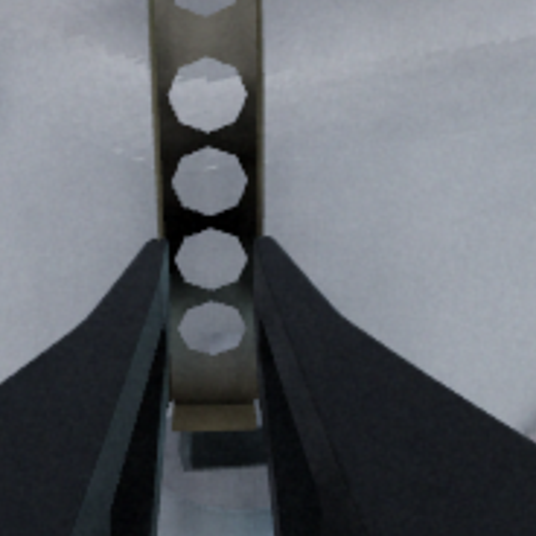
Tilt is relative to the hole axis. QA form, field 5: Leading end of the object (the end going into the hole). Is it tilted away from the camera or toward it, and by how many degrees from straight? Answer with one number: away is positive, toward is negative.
7.4°

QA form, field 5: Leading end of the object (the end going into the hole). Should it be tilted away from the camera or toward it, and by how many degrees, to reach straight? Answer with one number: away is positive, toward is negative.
-7.4°

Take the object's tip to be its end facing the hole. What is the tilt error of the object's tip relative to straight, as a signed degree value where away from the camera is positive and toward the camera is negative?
+7.4°

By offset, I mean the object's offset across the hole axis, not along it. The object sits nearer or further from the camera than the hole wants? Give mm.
Further, 3 mm.

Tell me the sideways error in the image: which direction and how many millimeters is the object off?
Left, 5 mm

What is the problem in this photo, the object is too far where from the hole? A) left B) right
A
